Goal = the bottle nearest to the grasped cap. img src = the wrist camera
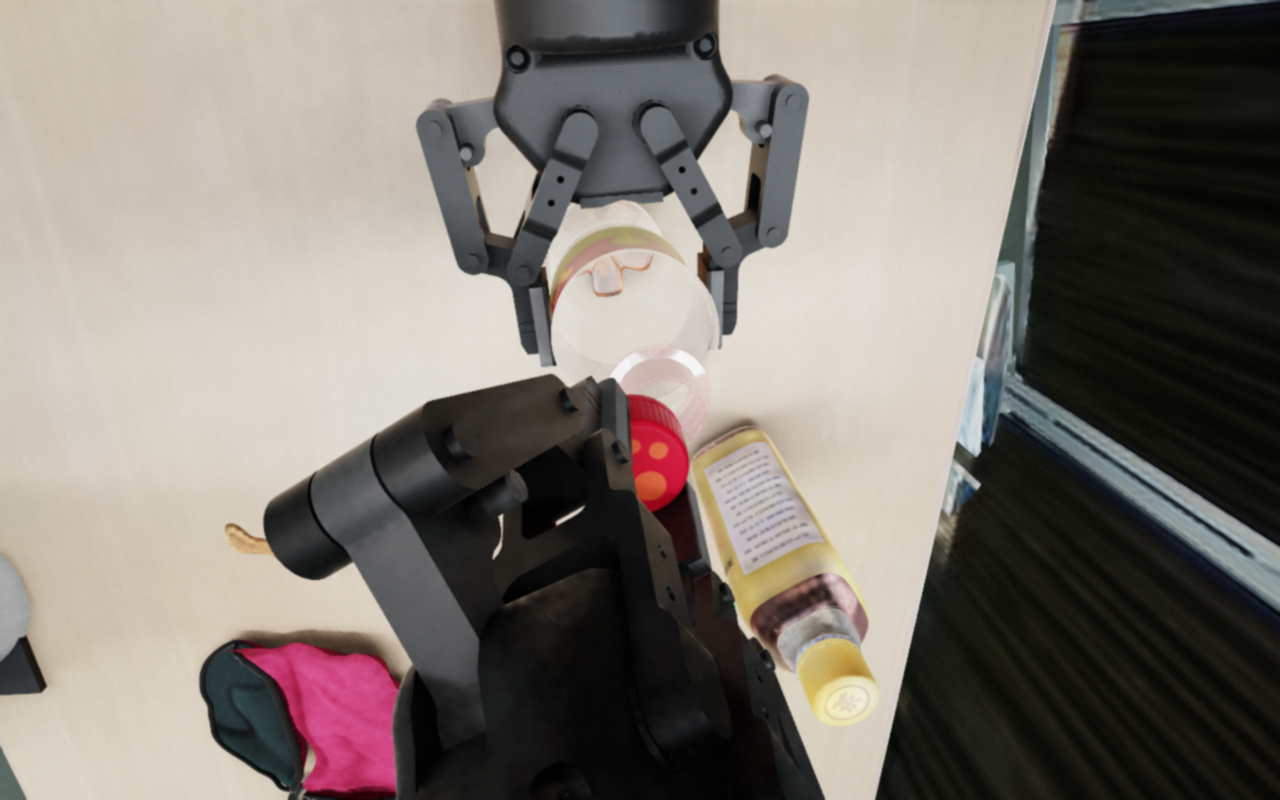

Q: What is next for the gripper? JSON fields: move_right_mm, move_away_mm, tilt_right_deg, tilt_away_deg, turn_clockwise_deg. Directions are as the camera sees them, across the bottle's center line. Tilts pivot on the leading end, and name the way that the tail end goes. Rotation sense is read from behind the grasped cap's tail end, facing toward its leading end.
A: {"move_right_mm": 11.3, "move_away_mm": -1.7, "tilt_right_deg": 2, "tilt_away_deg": 0, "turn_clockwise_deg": 0}
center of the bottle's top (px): [665, 416]
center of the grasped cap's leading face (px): [630, 442]
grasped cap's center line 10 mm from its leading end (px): [633, 459]
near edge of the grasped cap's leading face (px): [617, 395]
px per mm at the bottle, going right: 3.5
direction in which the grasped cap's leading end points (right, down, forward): [-0.08, -0.41, 0.91]
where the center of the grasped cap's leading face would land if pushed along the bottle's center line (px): [628, 432]
